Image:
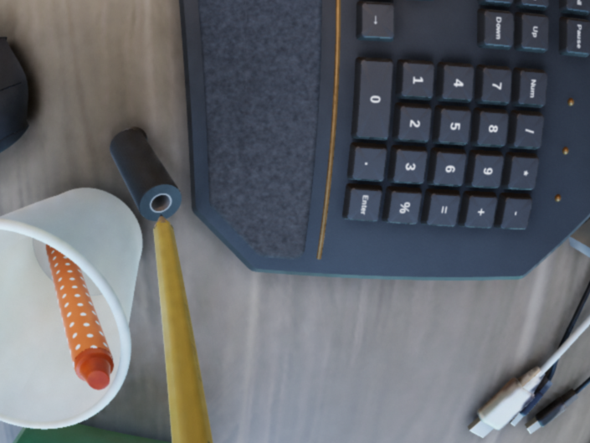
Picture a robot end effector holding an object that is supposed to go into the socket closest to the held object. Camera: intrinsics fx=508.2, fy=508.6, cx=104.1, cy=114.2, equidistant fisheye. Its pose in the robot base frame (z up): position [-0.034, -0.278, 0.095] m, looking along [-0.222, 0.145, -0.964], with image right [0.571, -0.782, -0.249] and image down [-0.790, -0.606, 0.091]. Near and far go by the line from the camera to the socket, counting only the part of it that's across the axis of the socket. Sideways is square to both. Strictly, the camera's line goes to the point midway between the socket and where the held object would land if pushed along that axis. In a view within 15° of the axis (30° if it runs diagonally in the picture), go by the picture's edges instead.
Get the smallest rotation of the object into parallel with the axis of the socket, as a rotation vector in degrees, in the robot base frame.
[22, -3, -2]
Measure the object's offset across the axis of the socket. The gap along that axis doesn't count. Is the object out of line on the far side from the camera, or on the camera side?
On the camera side, 1.2 mm.
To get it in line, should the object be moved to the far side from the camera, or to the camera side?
To the far side from the camera, 1.2 mm.
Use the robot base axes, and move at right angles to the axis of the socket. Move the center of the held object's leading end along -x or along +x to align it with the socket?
+x
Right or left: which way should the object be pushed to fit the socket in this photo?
It should be pushed to the right.
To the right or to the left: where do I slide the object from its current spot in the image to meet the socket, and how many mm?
To the right, 2.2 mm
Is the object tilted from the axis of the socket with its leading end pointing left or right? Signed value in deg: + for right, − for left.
7
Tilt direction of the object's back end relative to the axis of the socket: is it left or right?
Left
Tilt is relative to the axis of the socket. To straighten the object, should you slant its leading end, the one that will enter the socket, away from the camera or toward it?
toward
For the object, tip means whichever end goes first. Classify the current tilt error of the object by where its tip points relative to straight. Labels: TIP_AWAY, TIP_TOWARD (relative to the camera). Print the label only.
TIP_AWAY
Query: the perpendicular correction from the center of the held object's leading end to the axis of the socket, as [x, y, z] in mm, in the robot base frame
[1.4, -1.7, -1.2]
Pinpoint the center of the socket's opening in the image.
(160, 203)
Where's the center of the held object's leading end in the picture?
(161, 214)
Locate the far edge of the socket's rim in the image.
(164, 209)
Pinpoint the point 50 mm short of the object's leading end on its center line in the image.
(169, 270)
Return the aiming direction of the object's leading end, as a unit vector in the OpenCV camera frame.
[0.05, -0.16, 0.99]
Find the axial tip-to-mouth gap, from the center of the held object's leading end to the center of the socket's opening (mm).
7.9 mm
